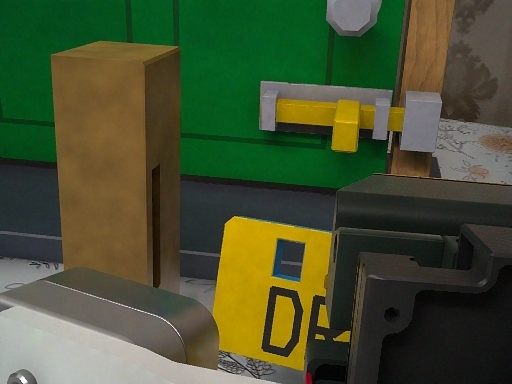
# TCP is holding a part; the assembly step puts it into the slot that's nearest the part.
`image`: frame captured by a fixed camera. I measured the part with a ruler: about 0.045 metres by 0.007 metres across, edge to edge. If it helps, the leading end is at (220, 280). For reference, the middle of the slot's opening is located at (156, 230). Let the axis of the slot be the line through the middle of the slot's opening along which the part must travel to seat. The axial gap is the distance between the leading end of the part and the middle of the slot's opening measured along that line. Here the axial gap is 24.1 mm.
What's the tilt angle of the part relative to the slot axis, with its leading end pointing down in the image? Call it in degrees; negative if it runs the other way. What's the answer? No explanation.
-4
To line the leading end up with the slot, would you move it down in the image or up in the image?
up
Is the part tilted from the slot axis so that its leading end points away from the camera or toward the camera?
away
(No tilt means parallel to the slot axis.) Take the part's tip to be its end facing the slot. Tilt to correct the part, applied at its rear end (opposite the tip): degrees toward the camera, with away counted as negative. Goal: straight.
-11°
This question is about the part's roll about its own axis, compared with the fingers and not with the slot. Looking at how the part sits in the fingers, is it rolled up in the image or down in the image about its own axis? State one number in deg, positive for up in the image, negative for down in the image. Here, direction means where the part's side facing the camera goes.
+11
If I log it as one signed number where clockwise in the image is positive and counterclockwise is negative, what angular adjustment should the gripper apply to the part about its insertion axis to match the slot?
-19°
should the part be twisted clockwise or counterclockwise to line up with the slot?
counterclockwise
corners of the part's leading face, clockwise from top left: (225, 219), (233, 219), (216, 338), (207, 342)
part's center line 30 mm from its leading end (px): (304, 297)
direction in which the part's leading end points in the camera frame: [-0.92, -0.14, 0.36]
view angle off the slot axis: 72 degrees
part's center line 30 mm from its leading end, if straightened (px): (308, 291)
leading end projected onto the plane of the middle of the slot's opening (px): (153, 271)
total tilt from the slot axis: 12 degrees
